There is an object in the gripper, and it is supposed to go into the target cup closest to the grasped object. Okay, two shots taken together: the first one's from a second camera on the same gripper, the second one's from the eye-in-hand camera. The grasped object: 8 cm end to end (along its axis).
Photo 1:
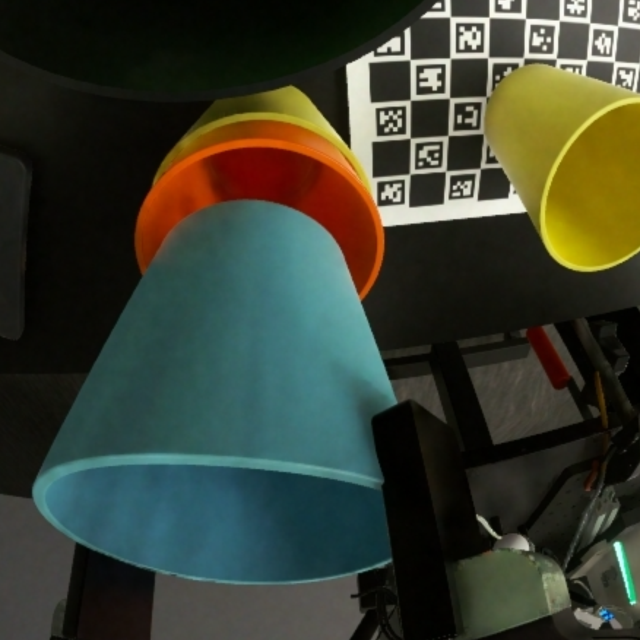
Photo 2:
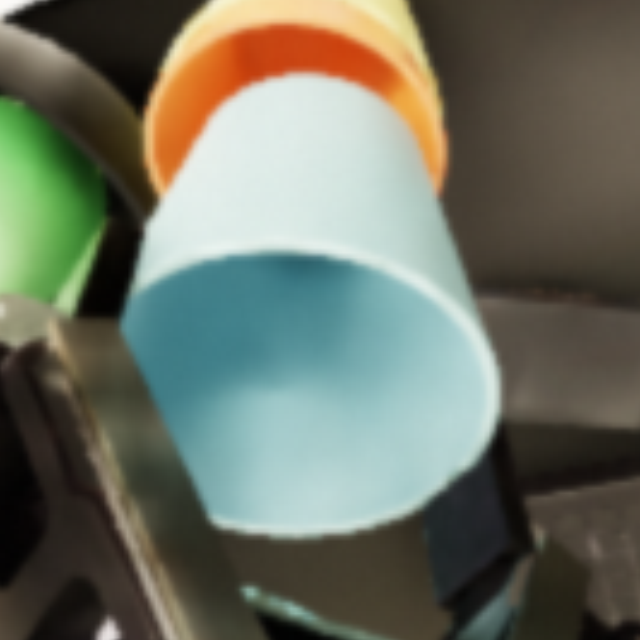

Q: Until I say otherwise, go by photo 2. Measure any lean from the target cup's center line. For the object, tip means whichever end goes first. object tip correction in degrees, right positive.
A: 2

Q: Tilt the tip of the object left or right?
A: Right

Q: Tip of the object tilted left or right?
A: Left

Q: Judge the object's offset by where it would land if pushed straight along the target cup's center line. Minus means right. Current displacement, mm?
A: -4.5 mm
